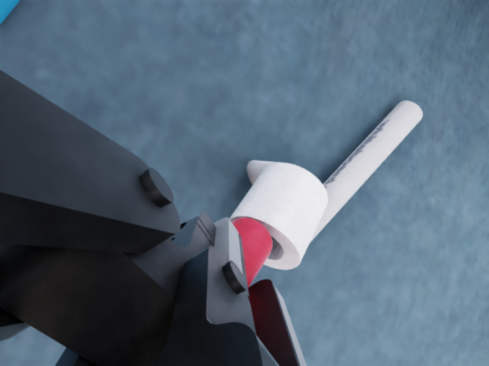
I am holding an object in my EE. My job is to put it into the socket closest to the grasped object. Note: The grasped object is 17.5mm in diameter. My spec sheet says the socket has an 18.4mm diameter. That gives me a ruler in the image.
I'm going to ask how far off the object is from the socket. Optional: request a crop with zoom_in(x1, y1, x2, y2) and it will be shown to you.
zoom_in(200, 190, 310, 300)
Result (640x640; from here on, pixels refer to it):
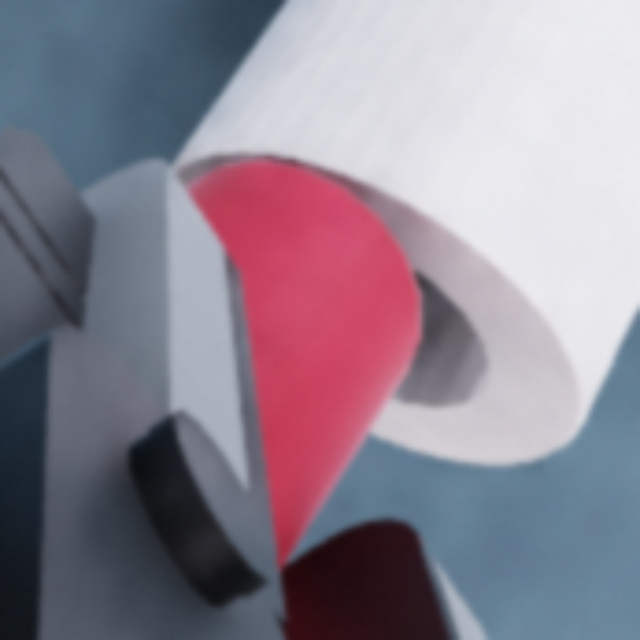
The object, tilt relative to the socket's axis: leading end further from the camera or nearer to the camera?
Further
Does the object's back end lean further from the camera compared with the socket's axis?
No
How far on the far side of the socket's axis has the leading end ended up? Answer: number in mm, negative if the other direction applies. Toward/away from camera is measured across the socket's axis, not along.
-6
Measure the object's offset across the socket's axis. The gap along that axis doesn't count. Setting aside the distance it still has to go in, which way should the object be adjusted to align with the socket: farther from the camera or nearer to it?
Farther
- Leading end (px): [297, 275]
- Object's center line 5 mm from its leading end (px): [261, 320]
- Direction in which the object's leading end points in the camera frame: [0.44, -0.40, 0.80]
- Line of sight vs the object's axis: 42.9°
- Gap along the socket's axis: 3 mm
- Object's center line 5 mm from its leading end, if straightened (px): [258, 338]
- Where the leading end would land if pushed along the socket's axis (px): [319, 239]
